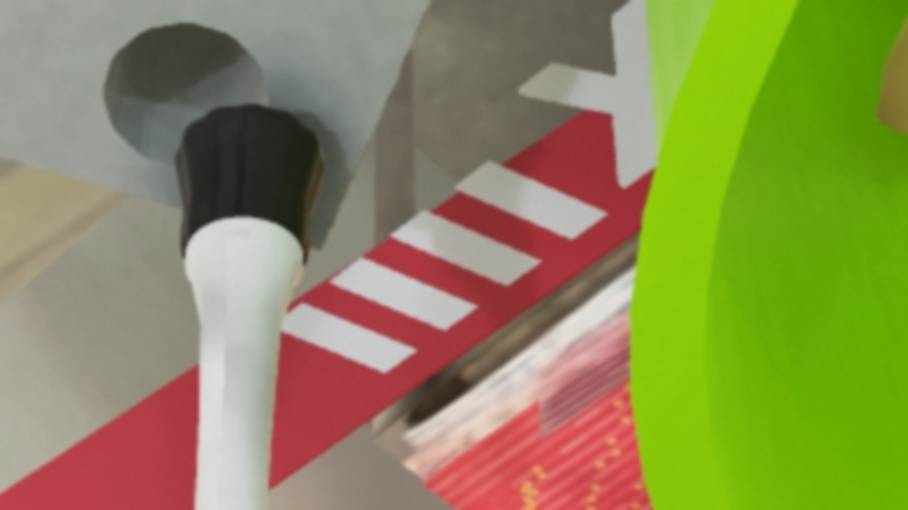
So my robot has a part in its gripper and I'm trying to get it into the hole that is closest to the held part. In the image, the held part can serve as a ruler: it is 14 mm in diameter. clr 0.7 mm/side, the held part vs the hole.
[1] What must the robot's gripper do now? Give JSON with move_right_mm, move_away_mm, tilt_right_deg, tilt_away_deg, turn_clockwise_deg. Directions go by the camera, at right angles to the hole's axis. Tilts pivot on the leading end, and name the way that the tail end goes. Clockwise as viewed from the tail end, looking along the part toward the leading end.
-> {"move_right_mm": -6.6, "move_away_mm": -3.4, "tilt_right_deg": -1, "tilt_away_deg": -14, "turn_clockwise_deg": 0}

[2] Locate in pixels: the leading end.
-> (249, 152)

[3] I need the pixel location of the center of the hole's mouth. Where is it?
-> (185, 97)

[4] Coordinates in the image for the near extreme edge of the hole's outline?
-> (191, 23)

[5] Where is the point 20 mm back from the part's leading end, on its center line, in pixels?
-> (241, 317)

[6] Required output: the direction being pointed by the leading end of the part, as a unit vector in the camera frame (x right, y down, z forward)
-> [0.05, -0.84, 0.55]

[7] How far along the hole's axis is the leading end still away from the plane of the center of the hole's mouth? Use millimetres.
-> 3.0 mm

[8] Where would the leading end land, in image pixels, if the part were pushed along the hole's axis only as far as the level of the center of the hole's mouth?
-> (251, 135)

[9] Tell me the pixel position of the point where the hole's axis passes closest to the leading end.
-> (183, 114)
